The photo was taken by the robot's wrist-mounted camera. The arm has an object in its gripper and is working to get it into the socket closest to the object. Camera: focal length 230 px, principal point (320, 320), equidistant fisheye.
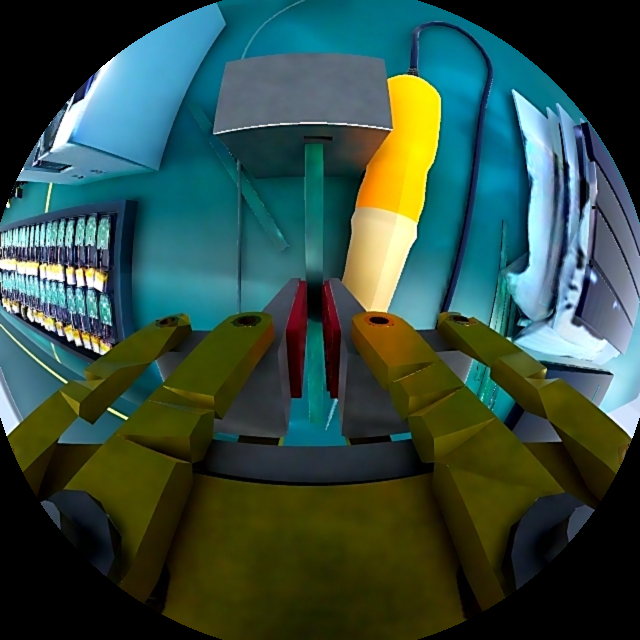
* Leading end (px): (314, 143)
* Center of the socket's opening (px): (318, 139)
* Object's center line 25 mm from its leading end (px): (314, 194)
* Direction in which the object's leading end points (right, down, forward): [0.00, -0.93, -0.36]
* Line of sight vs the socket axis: 63.0°
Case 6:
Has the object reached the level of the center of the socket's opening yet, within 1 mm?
Yes
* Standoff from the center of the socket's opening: 0.6 mm
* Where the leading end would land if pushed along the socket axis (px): (314, 142)
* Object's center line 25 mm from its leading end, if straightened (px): (313, 193)
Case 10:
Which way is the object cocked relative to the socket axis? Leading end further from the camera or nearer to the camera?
Nearer
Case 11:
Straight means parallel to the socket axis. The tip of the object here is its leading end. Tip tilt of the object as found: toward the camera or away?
As found, the tip is tilted 3.0° toward the camera.
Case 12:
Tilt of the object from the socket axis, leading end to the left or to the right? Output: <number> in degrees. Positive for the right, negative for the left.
-0.3
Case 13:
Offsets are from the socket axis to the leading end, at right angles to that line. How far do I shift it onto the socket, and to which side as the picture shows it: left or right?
1.8 mm to the right
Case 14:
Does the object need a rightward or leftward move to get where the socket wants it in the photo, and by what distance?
Rightward, 1.8 mm
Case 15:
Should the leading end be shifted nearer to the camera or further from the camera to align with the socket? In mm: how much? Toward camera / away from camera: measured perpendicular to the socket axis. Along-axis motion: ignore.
3.6 mm nearer
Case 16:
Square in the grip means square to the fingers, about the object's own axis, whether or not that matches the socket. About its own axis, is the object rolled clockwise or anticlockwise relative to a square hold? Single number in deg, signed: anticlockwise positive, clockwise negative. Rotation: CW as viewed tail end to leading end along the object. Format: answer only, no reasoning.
0.8
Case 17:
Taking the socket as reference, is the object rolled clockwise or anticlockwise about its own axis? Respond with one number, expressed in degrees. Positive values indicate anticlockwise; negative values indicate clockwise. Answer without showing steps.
1.2
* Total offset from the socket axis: 4.1 mm
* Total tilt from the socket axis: 3.0°
